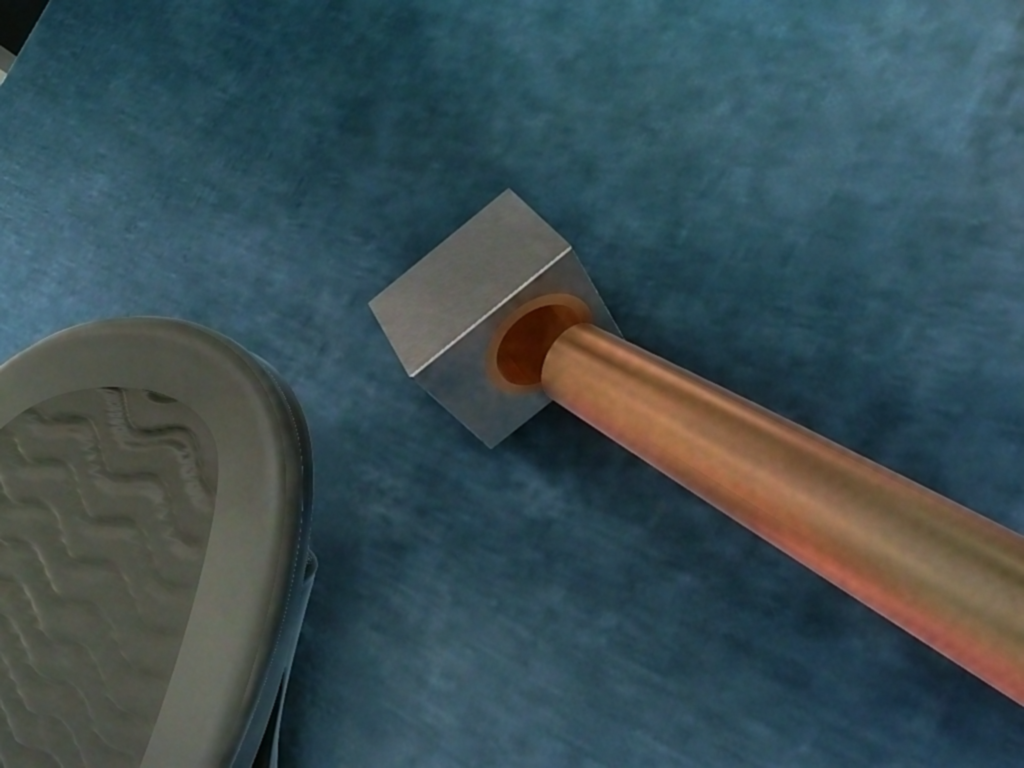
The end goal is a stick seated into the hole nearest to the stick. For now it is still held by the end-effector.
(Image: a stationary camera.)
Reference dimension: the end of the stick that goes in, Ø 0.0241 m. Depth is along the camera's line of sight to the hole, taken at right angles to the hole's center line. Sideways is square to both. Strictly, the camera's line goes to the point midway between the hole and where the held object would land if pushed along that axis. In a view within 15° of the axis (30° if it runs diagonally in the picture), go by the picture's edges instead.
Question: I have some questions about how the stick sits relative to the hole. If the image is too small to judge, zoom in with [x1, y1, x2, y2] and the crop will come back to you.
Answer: [430, 240, 860, 670]
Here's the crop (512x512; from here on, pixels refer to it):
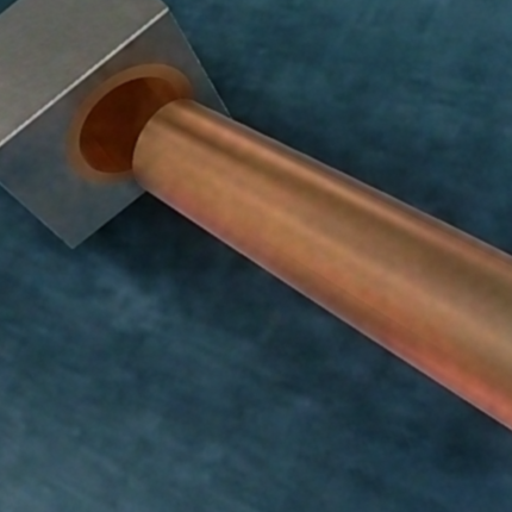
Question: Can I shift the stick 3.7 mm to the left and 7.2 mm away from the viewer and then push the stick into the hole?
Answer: Not yet. That move goes the wrong way. Tilt the stick's tail end 16° to the left, pivoting on its leading end. Move the stick 3.7 mm to the left and 7.2 mm toward the viewer. Then push it straight in.
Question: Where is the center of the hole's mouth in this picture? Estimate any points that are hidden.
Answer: (131, 126)
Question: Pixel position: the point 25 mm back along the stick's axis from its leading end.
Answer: (250, 191)
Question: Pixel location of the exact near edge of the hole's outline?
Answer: (104, 95)
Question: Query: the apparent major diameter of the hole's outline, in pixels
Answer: 117
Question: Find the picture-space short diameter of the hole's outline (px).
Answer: 78
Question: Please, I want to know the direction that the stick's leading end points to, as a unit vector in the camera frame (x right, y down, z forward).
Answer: [-0.64, -0.42, 0.64]
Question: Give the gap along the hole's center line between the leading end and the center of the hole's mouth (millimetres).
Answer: 5.0
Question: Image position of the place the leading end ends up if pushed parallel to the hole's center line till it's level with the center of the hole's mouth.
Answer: (157, 132)
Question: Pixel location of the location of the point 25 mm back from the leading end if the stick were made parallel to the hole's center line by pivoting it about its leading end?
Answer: (227, 213)
